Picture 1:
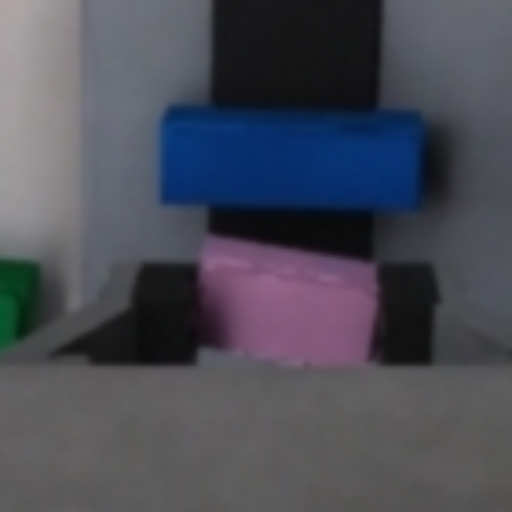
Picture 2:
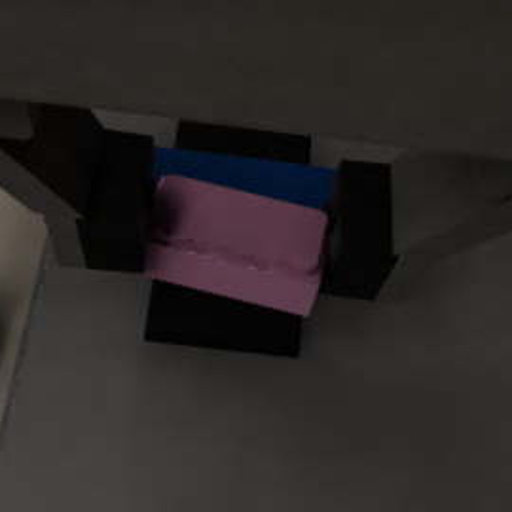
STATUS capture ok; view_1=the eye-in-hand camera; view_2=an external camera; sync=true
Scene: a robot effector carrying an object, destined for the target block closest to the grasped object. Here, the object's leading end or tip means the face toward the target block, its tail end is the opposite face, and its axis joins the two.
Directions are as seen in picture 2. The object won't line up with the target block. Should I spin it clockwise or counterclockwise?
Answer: Spin it 9° counterclockwise.

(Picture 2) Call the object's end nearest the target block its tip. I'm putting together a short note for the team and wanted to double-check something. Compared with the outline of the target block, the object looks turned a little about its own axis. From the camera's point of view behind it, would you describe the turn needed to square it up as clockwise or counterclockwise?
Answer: Counterclockwise

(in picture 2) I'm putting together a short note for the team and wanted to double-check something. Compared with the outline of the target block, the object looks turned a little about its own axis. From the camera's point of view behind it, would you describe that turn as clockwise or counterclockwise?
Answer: Clockwise

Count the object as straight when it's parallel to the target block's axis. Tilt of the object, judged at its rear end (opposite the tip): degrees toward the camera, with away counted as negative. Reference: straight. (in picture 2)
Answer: -7°

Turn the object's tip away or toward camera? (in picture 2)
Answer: away

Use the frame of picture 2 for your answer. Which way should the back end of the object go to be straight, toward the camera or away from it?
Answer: Toward the camera, by 7°.

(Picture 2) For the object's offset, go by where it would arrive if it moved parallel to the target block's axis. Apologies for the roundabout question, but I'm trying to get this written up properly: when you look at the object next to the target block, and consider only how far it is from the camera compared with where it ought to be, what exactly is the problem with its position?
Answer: It's too close to the camera

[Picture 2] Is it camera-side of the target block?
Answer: Yes.

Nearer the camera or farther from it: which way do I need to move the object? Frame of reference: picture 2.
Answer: Farther from it.

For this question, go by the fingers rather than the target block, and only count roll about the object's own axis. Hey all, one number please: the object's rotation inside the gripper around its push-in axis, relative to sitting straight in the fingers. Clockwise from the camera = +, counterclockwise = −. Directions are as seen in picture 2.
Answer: 10°

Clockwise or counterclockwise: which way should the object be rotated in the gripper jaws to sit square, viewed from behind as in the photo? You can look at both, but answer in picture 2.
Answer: Counterclockwise
